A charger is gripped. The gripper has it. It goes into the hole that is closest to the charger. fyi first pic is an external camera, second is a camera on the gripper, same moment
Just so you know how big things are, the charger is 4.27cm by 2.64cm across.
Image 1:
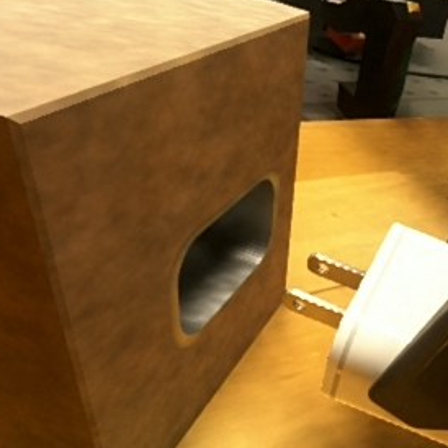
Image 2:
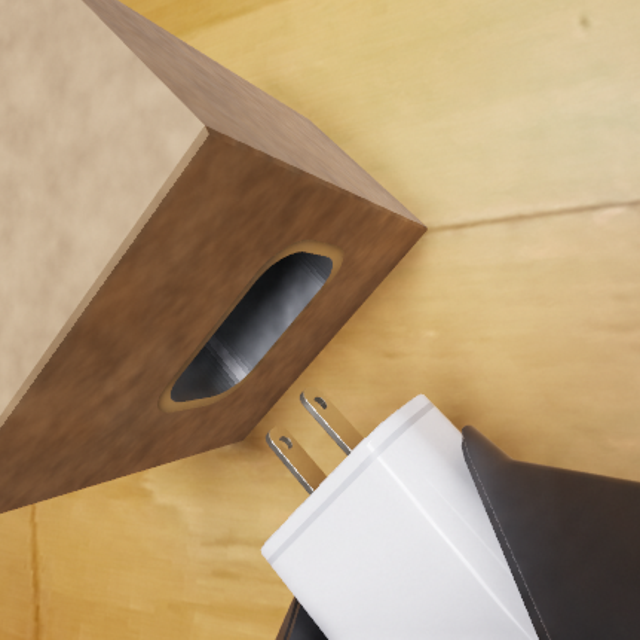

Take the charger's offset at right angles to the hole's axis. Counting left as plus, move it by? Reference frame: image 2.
-5 mm
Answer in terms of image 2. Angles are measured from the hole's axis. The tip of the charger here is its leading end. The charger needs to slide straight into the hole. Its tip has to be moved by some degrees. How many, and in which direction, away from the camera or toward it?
4 degrees, away from the camera.
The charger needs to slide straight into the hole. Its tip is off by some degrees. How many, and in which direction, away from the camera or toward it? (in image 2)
4 degrees, toward the camera.
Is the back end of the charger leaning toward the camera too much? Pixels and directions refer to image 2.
No
